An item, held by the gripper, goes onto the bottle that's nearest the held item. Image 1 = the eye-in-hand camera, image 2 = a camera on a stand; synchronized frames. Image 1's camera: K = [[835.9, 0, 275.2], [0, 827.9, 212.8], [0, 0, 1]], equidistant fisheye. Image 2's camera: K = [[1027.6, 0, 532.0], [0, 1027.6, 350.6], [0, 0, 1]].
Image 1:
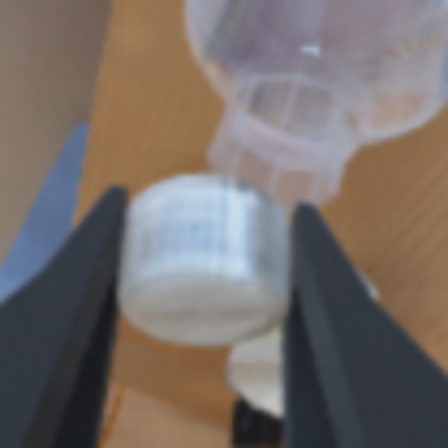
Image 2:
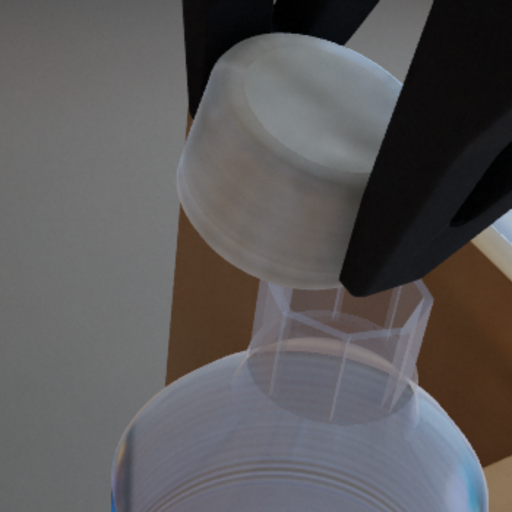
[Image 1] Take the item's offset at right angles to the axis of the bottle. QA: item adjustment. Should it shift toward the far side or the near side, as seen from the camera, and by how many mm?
Near side, 6 mm
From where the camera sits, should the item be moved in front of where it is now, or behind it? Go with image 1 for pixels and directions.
in front
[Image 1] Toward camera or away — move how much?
6 mm toward the camera.
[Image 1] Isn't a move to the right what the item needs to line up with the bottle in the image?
Yes
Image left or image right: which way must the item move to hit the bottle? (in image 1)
Image right
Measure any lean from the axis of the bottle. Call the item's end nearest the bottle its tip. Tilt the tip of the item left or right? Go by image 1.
Right
